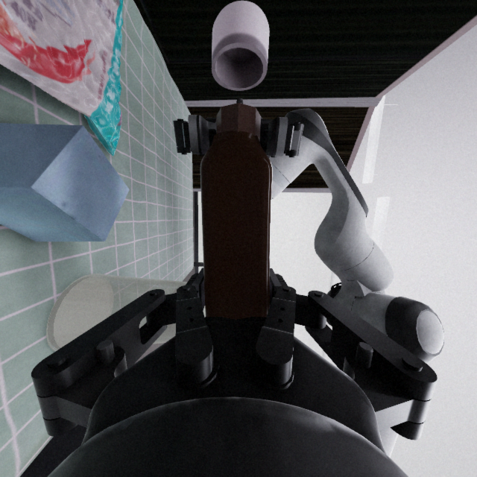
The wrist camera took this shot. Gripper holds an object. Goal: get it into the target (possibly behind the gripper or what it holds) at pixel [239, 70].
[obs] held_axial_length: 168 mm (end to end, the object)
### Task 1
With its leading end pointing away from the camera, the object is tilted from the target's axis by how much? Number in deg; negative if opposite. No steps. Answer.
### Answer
-3
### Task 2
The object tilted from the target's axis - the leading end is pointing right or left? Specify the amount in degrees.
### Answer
Left, 1°
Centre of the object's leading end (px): [238, 115]
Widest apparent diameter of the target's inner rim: 48 px
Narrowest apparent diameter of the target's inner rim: 40 px
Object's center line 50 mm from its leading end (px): [237, 190]
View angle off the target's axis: 54°
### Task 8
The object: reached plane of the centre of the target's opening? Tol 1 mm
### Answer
No
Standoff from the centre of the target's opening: 27.8 mm
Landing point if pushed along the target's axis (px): [239, 70]
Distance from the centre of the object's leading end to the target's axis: 0.3 mm
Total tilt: 3°
